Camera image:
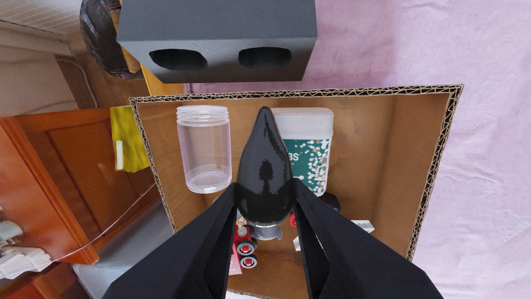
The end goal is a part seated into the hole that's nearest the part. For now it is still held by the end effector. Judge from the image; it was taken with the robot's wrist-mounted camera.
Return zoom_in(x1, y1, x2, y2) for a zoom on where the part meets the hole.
zoom_in(120, 19, 400, 299)
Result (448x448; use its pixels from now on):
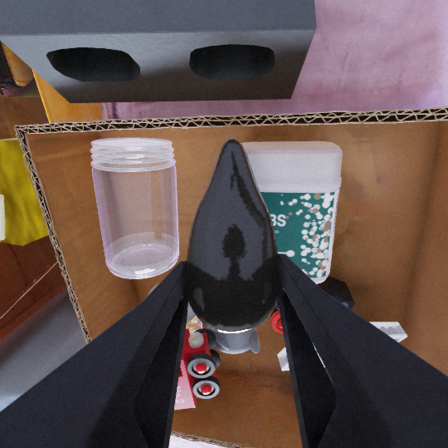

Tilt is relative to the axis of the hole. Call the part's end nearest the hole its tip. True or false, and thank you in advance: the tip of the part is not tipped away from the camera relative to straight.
True

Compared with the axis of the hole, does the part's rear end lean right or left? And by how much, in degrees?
left, 1 deg

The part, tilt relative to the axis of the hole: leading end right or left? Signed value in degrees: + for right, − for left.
+1
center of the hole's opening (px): (232, 63)
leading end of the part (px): (232, 139)
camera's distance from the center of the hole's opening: 14.2 cm
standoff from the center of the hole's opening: 0.037 m
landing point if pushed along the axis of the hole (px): (231, 68)
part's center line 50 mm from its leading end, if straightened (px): (234, 248)
